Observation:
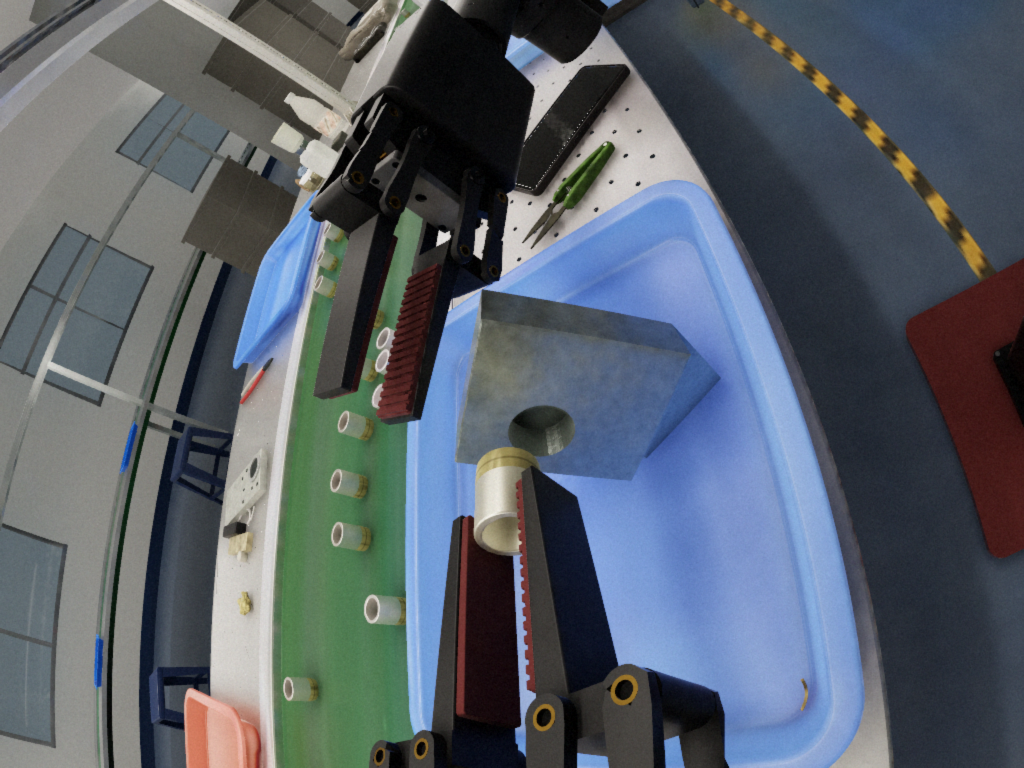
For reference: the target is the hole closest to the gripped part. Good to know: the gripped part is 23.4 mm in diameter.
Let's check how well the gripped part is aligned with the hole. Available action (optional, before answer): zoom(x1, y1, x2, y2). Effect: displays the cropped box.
zoom(410, 360, 620, 570)
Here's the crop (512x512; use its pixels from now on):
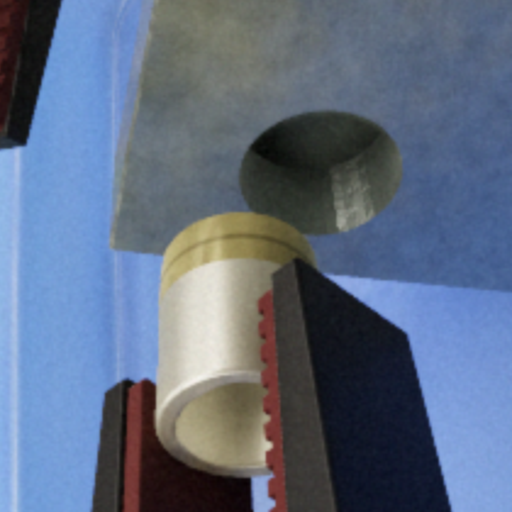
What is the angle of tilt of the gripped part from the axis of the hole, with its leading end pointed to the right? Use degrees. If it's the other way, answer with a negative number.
1
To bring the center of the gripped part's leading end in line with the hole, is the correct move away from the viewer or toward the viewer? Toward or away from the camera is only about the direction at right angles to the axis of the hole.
away
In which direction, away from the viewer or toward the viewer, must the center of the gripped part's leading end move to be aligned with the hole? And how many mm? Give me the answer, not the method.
7.1 mm away
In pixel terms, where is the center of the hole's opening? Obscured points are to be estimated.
(321,175)
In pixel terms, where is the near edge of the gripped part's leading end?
(231,212)
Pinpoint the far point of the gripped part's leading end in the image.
(246,322)
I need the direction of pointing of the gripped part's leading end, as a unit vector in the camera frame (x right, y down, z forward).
[-0.03, -0.56, 0.83]
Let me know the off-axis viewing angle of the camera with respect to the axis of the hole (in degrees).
41
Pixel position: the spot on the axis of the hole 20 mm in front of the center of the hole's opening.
(332,258)
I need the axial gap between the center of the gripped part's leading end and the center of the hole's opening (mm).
27.6
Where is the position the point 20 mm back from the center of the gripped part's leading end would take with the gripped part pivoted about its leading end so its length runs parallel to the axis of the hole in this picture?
(244,372)
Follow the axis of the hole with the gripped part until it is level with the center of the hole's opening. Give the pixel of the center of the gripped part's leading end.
(233,152)
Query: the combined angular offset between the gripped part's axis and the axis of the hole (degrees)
1
